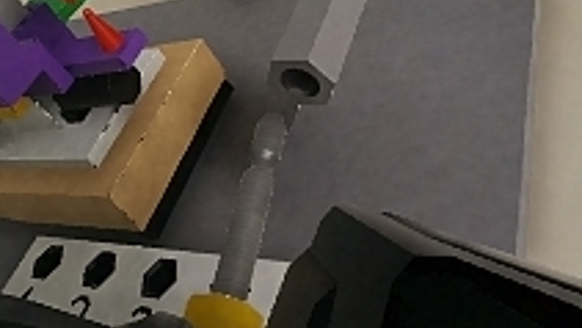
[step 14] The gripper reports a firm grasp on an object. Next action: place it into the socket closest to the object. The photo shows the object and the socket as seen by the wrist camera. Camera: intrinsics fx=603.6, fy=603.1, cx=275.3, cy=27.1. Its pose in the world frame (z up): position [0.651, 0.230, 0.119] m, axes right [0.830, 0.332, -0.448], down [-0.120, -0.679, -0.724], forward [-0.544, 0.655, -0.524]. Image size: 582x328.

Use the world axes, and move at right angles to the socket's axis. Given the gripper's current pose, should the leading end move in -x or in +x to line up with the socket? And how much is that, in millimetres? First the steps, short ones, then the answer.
Move right ≈ 2.4 mm, along [0.75, 0.00, -0.66]
Move away from the camera ≈ -3.2 mm, along [-0.66, 0.00, -0.75]
x: 2.4 × 0.75 + -3.2 × -0.66 = 3.9 mm
=> +x, 3.9 mm
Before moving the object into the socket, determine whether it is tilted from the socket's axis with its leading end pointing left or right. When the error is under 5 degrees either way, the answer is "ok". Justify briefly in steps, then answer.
Leading end at (274, 116)
30 mm back along its center line: (244, 234)
If it were straight, that would be at (225, 231)
The difference has a component of 18.8 px right
At about 4.98 px/mm, that's 18.8 / 4.98 = 3.8 mm
Its rear end leans asin(3.8 / 30) = 7° that way, so its leading end points left
=> Left
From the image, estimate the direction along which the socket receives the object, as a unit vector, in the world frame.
[0.00, 1.00, 0.00]
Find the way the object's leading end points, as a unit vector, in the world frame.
[-0.14, 0.99, 0.03]
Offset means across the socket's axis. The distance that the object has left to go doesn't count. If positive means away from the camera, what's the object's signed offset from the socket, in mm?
+3.2 mm
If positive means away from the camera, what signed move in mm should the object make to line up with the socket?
-3.2 mm
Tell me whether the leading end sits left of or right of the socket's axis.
Left
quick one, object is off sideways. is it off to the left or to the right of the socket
to the left
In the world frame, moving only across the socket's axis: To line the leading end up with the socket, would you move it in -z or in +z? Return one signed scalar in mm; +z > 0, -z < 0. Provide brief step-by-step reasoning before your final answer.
Move right ≈ 2.4 mm, along [0.75, 0.00, -0.66]
Move away from the camera ≈ -3.2 mm, along [-0.66, 0.00, -0.75]
z: 2.4 × -0.66 + -3.2 × -0.75 = 0.8 mm
=> 0.8
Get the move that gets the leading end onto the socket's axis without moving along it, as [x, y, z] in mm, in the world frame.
[3.9, 0.0, 0.8]
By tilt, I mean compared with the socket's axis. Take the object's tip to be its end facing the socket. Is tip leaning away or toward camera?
away
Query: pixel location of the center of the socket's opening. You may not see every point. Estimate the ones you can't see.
(299, 83)
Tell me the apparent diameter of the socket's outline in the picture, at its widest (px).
42 px
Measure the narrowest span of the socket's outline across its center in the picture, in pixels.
26 px
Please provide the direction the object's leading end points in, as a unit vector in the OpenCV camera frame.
[0.20, -0.68, 0.70]
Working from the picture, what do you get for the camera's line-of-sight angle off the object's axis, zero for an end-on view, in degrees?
53 degrees
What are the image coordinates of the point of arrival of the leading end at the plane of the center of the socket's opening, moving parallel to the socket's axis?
(287, 86)
